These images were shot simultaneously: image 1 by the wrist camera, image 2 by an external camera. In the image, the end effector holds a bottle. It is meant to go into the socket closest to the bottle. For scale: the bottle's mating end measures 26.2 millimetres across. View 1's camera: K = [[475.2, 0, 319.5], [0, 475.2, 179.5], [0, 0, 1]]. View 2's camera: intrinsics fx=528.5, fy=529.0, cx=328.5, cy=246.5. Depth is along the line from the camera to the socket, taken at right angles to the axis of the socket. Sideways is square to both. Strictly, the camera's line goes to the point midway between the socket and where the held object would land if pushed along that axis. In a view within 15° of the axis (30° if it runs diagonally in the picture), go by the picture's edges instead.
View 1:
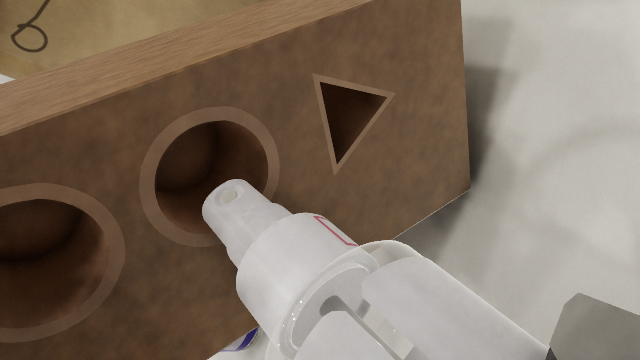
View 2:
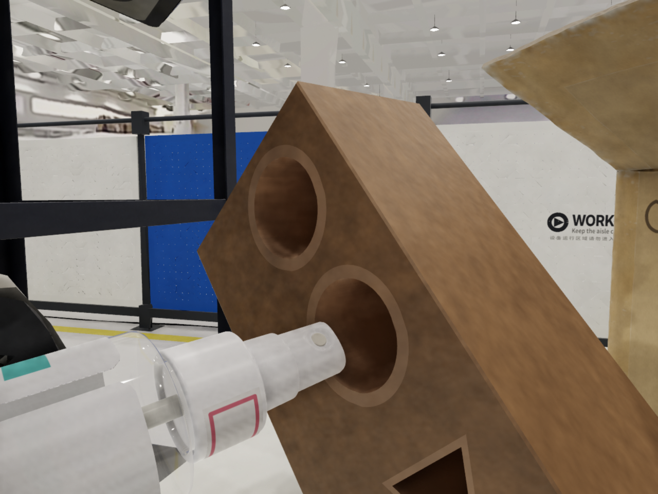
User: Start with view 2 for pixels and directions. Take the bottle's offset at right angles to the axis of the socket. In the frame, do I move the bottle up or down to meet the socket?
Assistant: up
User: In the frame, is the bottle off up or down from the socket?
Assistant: down
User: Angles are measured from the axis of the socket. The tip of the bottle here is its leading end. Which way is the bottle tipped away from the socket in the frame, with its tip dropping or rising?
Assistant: rising
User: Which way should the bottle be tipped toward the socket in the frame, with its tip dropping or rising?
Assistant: dropping
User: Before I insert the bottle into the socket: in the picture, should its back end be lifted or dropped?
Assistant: Lifted
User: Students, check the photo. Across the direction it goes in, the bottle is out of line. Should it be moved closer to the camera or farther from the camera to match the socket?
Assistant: Closer
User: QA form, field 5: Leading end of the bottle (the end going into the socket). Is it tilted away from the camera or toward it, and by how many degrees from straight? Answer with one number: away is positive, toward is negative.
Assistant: -10°
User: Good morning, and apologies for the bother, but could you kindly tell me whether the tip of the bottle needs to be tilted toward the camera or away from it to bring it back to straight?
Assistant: Away
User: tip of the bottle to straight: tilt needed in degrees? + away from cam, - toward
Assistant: +10°
